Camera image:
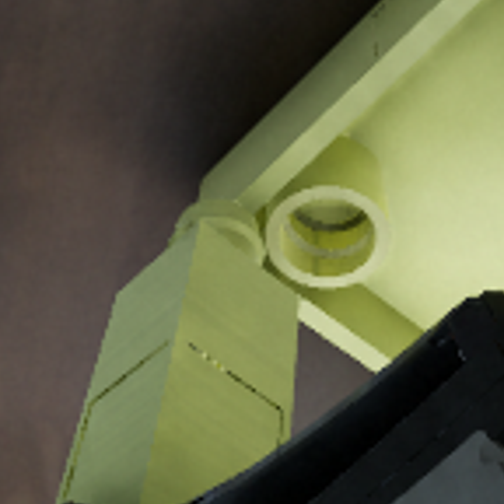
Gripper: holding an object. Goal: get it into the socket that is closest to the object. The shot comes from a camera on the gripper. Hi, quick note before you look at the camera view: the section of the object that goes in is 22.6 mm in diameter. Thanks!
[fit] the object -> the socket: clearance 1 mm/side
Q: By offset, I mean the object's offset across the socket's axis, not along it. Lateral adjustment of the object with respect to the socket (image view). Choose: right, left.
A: Right
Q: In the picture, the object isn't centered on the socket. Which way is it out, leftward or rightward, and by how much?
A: Leftward, 27.5 mm
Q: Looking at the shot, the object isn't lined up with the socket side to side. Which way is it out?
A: Left
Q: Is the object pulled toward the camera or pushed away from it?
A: pulled
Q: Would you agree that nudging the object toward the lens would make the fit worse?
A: Yes
